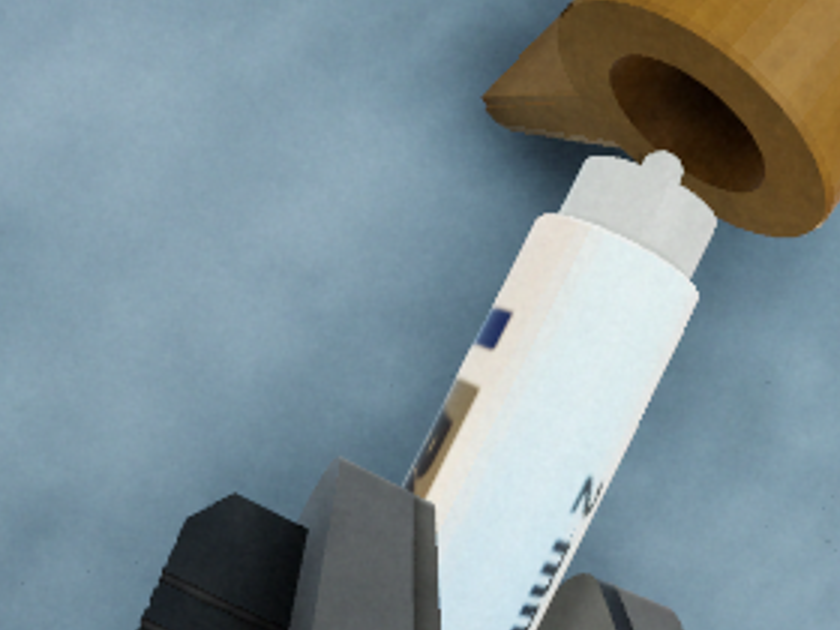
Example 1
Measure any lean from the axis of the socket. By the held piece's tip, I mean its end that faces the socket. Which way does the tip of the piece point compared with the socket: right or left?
Left

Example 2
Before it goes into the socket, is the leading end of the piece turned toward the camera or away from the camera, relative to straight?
toward

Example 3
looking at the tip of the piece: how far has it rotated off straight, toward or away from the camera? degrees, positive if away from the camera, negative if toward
-3°

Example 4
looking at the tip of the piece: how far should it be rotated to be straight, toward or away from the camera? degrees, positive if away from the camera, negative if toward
+3°
